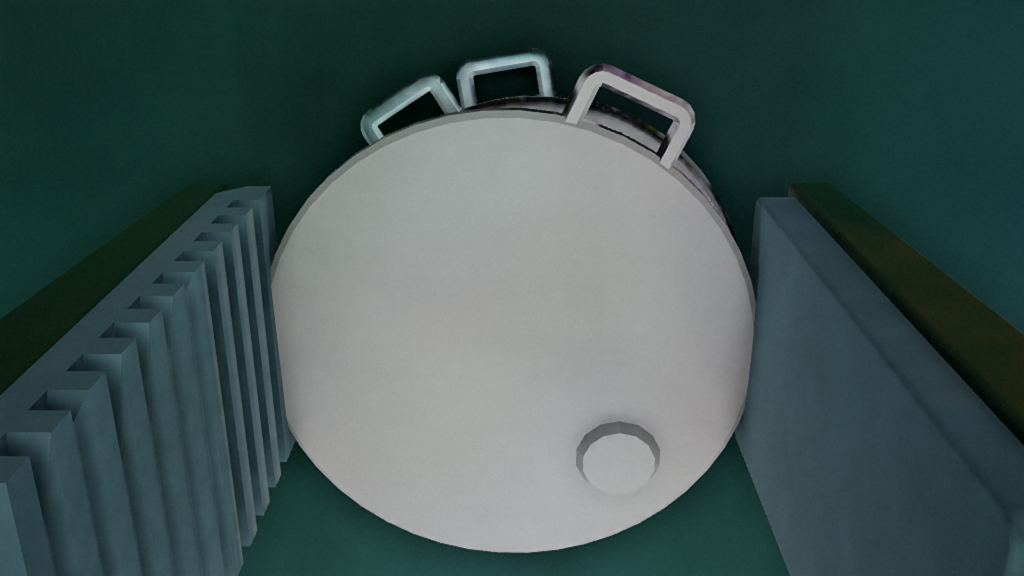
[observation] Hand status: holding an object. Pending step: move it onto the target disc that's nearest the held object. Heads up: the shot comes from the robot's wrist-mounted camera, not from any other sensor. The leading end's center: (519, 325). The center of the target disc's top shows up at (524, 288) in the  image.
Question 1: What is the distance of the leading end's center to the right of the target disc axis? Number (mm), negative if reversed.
-0.2

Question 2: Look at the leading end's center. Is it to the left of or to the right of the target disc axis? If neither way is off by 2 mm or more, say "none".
none

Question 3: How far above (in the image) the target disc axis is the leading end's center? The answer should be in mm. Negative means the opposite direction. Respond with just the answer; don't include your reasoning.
0.2

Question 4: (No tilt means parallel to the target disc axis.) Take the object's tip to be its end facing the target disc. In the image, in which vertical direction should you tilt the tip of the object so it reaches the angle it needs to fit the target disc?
Down

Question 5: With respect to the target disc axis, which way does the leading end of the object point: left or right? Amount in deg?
1° right

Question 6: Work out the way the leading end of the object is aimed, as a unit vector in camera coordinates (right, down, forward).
[0.04, -0.41, 0.91]

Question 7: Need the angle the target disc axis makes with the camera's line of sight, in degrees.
13

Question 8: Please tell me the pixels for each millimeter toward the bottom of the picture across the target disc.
9.6

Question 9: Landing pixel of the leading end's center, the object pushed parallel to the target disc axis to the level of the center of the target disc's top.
(521, 286)
